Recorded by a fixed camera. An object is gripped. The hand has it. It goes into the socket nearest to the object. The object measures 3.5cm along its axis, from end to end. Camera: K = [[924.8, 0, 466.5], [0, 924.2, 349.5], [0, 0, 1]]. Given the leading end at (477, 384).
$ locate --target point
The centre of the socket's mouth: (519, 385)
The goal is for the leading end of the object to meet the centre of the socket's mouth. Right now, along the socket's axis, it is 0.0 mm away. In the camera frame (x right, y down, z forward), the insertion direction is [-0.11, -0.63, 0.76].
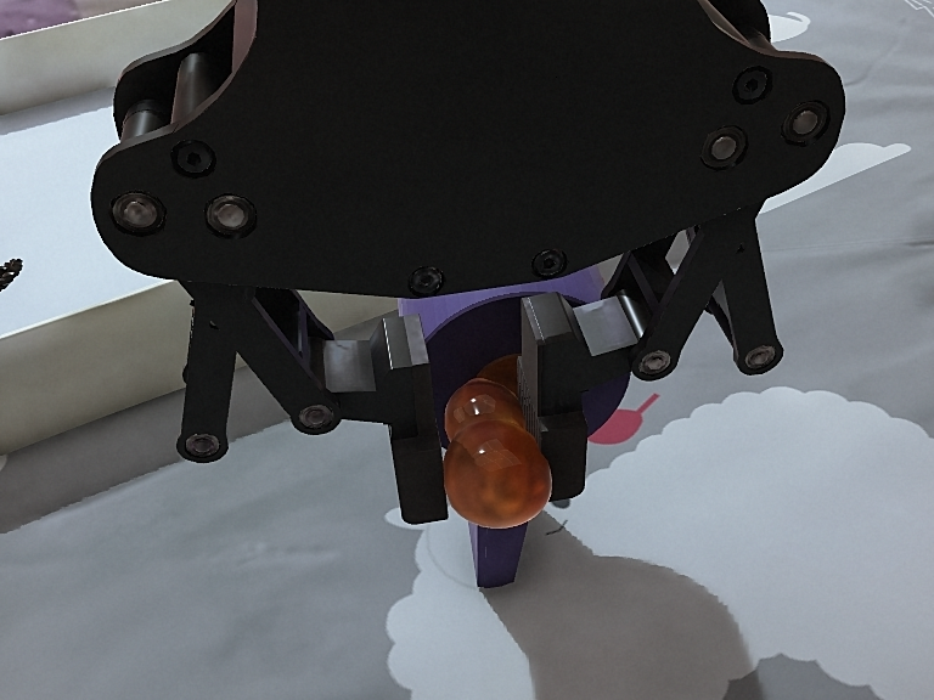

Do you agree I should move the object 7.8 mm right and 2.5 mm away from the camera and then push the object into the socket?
No. Tilt the object's tail end 8° away from the camera, pivoting on its leading end. Then make that move, and push it straight in.
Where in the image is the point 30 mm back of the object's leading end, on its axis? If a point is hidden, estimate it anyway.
(499, 487)
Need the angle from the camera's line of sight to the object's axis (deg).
34°
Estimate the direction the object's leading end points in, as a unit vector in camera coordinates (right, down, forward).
[-0.11, -0.52, 0.85]
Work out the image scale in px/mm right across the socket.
5.3
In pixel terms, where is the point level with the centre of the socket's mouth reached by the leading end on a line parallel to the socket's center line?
(477, 384)
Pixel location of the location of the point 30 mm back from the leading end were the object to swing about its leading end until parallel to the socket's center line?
(499, 505)
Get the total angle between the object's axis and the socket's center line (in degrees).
8°
